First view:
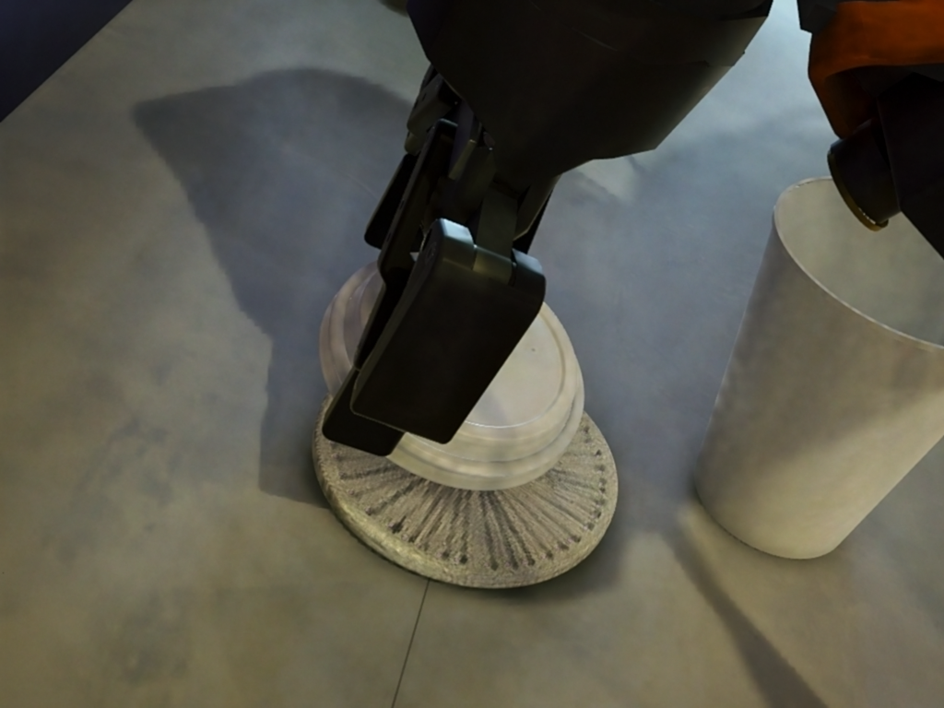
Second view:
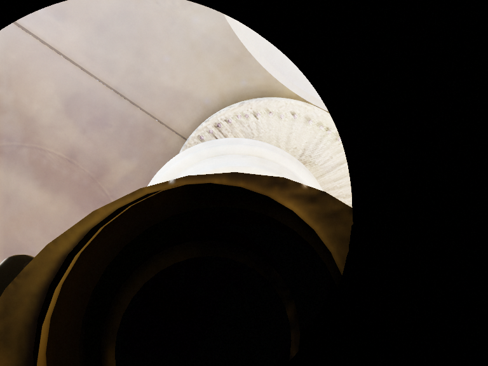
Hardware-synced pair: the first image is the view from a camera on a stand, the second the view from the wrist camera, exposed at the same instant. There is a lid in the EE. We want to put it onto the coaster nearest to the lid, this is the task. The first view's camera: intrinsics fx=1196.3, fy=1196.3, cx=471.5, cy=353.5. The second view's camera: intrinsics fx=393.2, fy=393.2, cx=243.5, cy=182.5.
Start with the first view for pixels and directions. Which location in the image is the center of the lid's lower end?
(451, 371)
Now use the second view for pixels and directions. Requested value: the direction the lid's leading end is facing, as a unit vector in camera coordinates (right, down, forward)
[-0.05, -0.27, 0.96]
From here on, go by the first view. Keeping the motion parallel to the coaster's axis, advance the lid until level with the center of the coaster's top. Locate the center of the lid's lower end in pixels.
(436, 420)
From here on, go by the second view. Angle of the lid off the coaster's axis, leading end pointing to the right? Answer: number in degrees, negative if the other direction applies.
-9
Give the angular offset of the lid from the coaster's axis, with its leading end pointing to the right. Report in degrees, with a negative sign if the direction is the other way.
-9
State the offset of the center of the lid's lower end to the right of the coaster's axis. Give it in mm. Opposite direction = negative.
-12.8
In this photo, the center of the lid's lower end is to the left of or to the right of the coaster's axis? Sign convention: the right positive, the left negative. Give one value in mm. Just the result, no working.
-12.8
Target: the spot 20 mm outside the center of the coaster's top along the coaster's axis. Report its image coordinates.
(266, 222)
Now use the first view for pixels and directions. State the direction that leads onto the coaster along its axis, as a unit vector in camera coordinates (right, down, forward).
[-0.24, 0.73, 0.64]
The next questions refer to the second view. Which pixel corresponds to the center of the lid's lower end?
(234, 236)
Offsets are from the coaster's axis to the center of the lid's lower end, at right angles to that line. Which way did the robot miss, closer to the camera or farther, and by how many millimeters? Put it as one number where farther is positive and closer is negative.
+9.4 mm
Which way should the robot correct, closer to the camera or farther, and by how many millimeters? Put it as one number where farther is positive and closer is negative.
-9.4 mm
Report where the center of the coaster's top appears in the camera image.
(270, 203)
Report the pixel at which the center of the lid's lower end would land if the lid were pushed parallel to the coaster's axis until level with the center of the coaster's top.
(241, 213)
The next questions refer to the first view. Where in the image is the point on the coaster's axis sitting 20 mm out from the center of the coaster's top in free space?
(484, 407)
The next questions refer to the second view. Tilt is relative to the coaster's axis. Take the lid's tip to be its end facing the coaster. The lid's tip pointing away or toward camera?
away
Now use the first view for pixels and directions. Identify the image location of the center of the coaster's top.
(469, 449)
